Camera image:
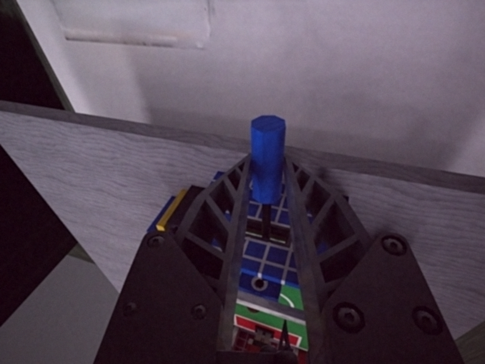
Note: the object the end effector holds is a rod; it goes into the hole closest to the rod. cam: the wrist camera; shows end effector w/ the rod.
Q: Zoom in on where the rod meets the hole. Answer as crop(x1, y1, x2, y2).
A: crop(220, 240, 320, 340)
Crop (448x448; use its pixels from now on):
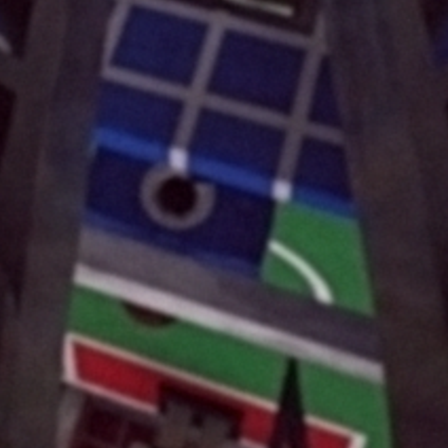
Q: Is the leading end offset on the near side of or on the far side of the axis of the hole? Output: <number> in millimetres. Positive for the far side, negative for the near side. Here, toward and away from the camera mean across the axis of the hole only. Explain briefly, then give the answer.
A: Leading end at (202, 177), hole at (178, 192)
Gap along the axis ≈ 9.3 mm
Pushed straight in, it lands at (201, 204)
Its miss has a component of 10.5 px to the near side
Scale that way ≈ 5.82 px/mm
Offset = 10.5 / 5.82 = 1.8 mm
Answer: -1.8
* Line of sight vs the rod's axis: 29 degrees
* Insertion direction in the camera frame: [0.04, 0.73, 0.68]
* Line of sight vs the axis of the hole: 27 degrees
